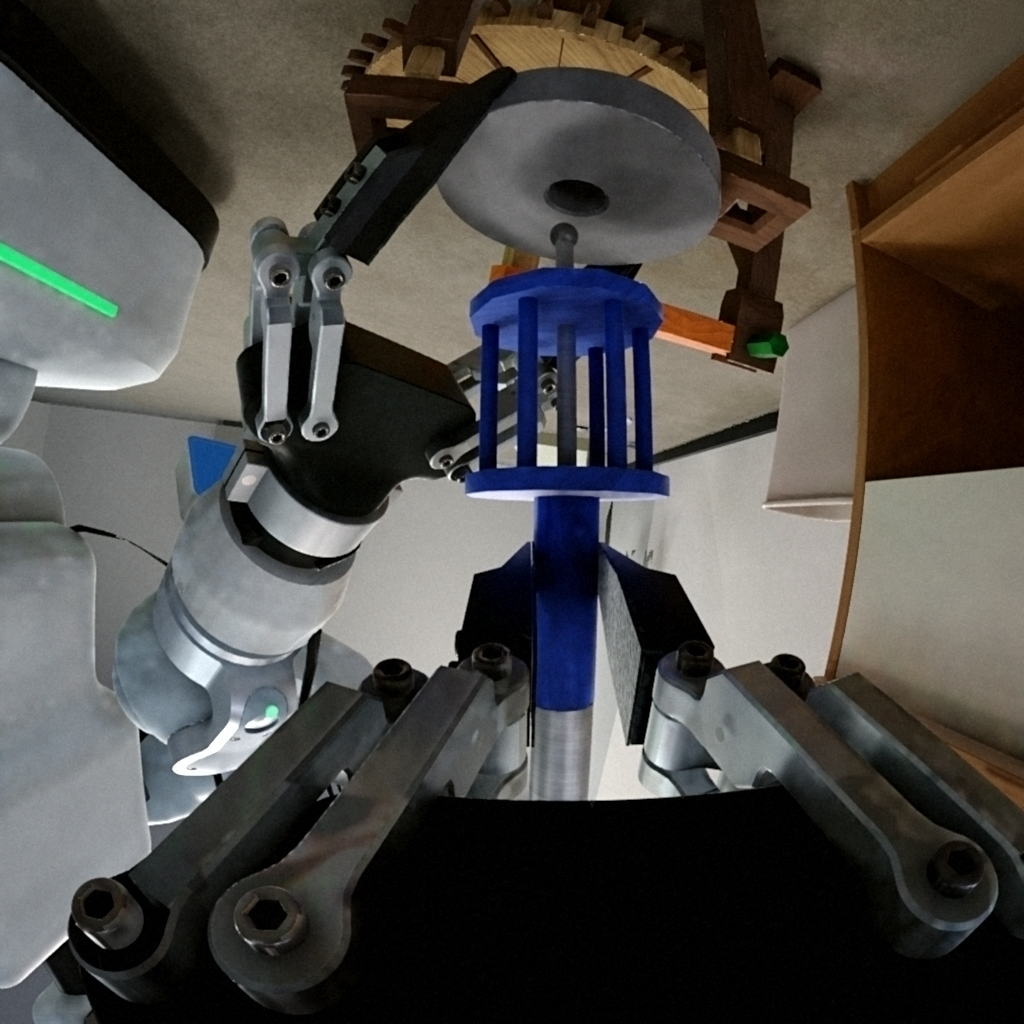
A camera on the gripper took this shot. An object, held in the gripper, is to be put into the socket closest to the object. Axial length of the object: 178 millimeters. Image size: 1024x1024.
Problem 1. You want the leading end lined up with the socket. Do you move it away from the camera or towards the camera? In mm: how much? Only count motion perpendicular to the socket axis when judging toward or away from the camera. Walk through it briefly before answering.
Leading end at [563, 224], socket at [576, 199]
Gap along the axis ≈ 8.1 mm
Pushed straight in, it lands at [567, 202]
Its miss has a component of 4.4 px away from the camera
Scale that way ≈ 1.94 px/mm
Offset = 4.4 / 1.94 = 2.3 mm
=> Towards, 2.3 mm
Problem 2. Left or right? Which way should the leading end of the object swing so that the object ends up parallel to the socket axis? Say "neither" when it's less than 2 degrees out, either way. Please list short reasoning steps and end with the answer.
Leading end at [563, 224]
50 mm back along its center line: [566, 393]
If it were straight, that would be at [537, 391]
The difference has a component of 29.1 px right
At about 3.98 px/mm, that's 29.1 / 3.98 = 7.3 mm
Its rear end leans asin(7.3 / 50) = 8° that way, so its leading end points left
=> Right
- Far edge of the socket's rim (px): [573, 215]
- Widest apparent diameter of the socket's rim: 62 px
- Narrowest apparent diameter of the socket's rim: 34 px
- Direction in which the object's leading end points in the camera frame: [0.01, -1.00, 0.02]
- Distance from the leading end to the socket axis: 3.4 mm
